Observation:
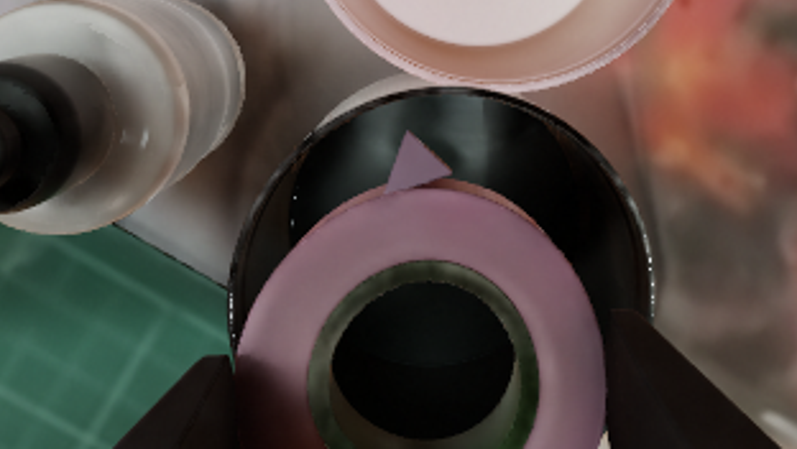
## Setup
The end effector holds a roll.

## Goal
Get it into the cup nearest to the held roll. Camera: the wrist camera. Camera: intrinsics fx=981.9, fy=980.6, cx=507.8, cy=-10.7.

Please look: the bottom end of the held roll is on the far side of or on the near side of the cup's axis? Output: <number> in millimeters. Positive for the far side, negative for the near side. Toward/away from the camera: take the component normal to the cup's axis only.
-1.7

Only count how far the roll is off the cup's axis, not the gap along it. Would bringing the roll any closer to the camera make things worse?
Yes

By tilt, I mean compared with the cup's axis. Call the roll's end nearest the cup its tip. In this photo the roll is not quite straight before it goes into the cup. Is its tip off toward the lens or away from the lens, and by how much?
Away from the lens, 10°

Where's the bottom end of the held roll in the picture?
[423, 343]

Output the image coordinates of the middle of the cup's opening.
[445, 300]

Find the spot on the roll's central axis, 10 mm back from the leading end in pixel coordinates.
[422, 359]

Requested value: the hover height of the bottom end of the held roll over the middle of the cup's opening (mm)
21.2

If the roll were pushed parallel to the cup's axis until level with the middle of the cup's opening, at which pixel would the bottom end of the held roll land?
[420, 292]

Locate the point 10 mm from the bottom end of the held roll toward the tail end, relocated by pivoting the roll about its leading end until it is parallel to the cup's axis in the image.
[424, 373]
